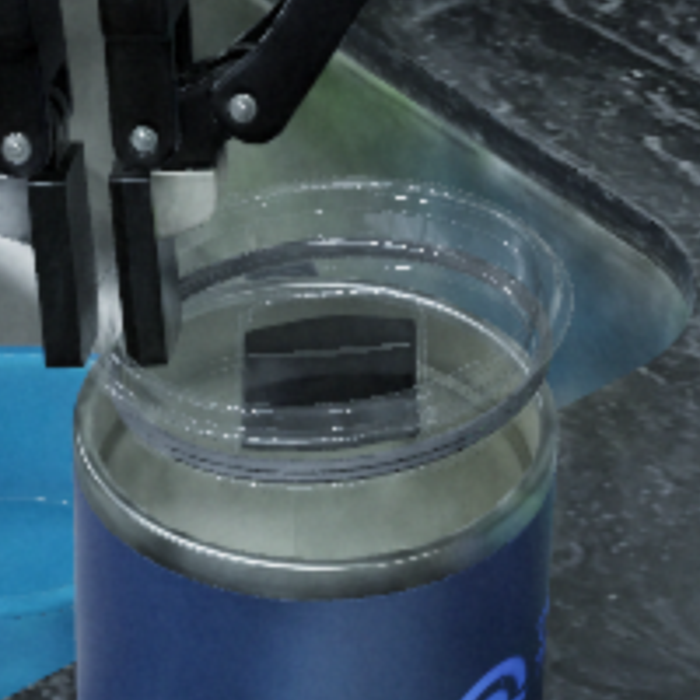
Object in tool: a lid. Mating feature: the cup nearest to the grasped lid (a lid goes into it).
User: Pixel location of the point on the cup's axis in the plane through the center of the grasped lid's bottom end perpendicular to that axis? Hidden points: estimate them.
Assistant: (318, 385)

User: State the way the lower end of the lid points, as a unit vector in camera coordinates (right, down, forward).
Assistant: [0.00, 0.86, 0.50]

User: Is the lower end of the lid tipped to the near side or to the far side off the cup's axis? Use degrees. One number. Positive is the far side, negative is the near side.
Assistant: -5

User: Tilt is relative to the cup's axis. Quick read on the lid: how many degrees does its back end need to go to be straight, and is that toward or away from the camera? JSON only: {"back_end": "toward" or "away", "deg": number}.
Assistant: {"back_end": "toward", "deg": 5}

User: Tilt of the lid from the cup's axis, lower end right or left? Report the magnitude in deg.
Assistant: Right, 6°

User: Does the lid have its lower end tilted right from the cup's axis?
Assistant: Yes

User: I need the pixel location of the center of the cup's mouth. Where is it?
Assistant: (317, 413)

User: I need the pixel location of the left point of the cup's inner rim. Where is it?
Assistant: (88, 410)

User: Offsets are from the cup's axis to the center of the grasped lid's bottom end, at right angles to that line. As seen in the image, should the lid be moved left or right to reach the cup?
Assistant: Left

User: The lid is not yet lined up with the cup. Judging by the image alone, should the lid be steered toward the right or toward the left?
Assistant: Toward the left

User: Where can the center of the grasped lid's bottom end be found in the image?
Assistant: (333, 375)

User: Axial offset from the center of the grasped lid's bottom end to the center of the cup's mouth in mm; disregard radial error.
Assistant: 6.8 mm

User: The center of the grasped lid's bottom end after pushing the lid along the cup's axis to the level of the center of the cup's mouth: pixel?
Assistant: (333, 404)

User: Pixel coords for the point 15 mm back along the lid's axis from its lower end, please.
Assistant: (327, 306)

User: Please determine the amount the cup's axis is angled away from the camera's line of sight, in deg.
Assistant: 52°

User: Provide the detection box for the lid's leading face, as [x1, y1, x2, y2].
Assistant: [115, 266, 548, 494]
